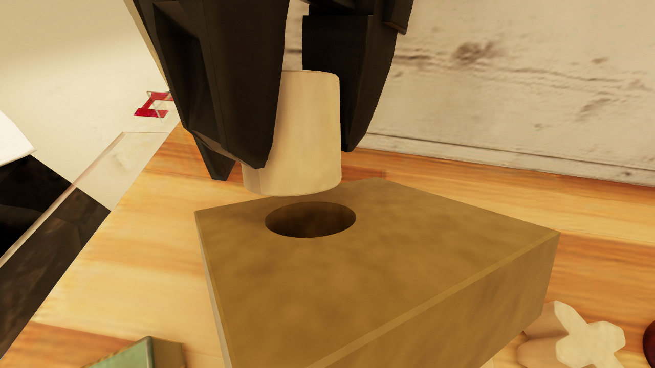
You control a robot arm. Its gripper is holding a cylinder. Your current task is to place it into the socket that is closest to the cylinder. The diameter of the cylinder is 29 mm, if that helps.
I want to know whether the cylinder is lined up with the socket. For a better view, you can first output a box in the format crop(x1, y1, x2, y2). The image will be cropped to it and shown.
crop(140, 10, 410, 280)
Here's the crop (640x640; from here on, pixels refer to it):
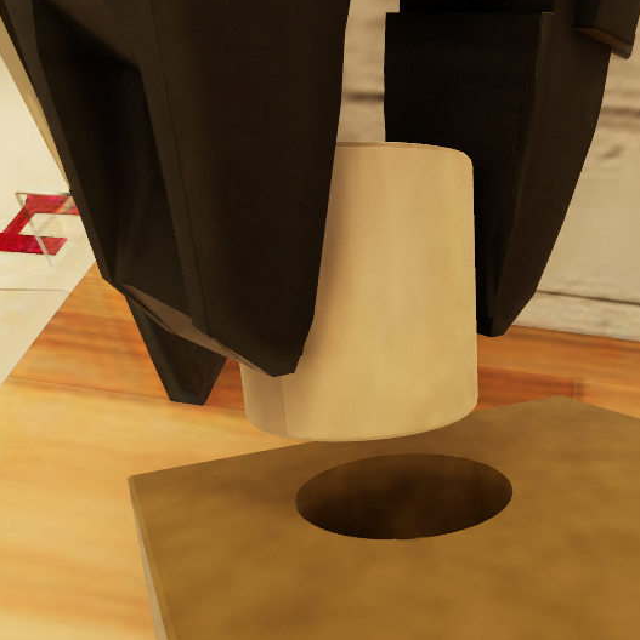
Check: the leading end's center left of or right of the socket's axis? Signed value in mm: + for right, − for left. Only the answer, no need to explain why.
-4.8
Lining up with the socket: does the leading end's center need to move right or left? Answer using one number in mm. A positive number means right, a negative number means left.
4.8
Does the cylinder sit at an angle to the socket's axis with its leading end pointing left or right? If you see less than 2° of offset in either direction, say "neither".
neither
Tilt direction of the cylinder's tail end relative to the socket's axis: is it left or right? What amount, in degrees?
left, 1°
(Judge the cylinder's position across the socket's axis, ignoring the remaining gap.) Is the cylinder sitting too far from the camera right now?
No
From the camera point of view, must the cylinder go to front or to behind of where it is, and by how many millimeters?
To behind, 5.0 mm
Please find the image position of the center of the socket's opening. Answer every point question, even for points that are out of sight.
(404, 489)
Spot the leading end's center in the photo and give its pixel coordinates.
(364, 409)
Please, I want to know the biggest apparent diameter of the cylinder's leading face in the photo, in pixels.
231 px
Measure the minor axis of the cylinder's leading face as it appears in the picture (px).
58 px
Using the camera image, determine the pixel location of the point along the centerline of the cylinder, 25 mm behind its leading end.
(350, 204)
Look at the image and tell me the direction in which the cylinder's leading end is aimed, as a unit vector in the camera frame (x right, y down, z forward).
[0.04, 0.96, 0.26]
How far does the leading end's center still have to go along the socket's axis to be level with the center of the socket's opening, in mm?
13.5 mm
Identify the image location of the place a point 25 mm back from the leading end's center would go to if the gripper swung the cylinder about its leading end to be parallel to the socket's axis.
(352, 204)
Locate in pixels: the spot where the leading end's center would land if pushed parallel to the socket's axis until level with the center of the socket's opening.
(371, 506)
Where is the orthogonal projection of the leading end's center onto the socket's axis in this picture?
(400, 397)
